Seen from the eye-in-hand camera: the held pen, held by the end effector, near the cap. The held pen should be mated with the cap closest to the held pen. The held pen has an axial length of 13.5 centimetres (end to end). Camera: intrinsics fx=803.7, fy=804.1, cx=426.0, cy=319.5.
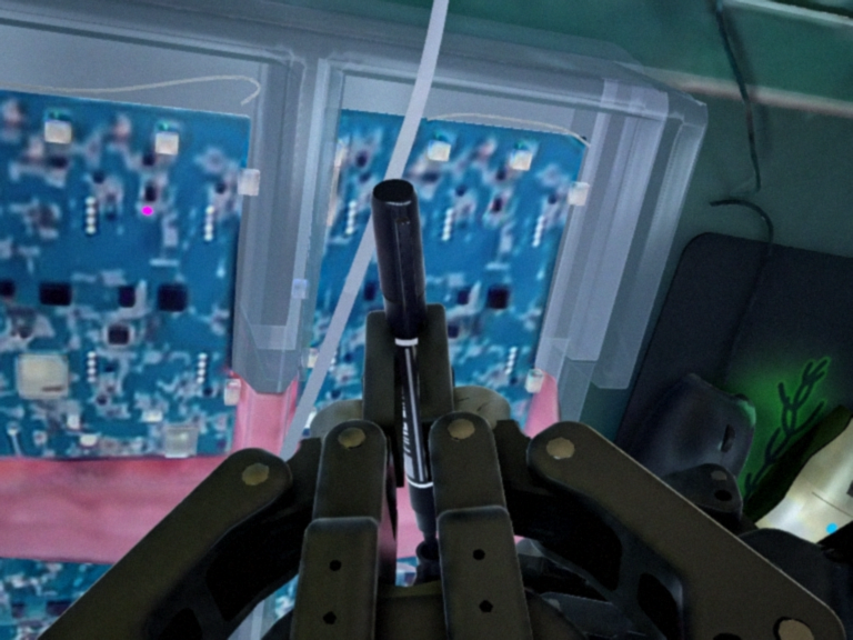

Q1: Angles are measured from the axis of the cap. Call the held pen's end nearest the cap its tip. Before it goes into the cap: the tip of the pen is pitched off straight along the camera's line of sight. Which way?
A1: Away from the lens
